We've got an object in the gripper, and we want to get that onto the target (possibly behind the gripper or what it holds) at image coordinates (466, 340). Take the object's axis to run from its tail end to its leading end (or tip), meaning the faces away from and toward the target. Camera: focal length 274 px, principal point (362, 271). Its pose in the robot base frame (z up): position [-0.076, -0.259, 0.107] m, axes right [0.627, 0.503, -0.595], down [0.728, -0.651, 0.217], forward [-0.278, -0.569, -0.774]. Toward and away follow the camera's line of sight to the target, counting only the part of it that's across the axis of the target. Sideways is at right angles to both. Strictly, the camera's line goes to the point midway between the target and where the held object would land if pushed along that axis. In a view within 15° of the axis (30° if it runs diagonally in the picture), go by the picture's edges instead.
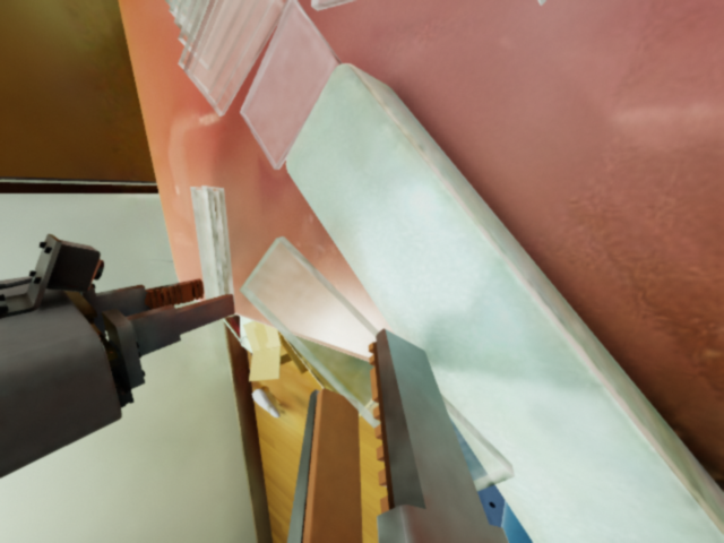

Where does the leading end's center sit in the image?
(368, 368)
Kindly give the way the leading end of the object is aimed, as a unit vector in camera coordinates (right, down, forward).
[0.32, -0.27, 0.91]
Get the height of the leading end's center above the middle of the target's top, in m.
0.0161 m
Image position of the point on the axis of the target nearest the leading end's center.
(447, 365)
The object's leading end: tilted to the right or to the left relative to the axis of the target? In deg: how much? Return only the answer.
Left, 15°
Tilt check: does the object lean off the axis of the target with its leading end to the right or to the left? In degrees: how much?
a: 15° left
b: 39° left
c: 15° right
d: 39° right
a
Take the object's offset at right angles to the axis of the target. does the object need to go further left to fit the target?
no
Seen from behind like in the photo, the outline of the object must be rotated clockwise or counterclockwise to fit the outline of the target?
clockwise
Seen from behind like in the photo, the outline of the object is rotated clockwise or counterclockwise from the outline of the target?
counterclockwise
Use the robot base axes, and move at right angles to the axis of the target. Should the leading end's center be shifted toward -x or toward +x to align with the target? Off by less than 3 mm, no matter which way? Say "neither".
+x
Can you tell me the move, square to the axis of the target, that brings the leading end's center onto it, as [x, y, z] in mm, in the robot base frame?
[12.5, 24.4, 0.0]
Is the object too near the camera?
No
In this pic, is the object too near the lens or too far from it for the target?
Too far
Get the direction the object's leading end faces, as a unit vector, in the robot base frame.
[-0.24, -0.18, -0.95]
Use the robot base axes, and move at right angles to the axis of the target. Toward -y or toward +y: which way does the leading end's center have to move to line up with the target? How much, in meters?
+y, 0.0244 m
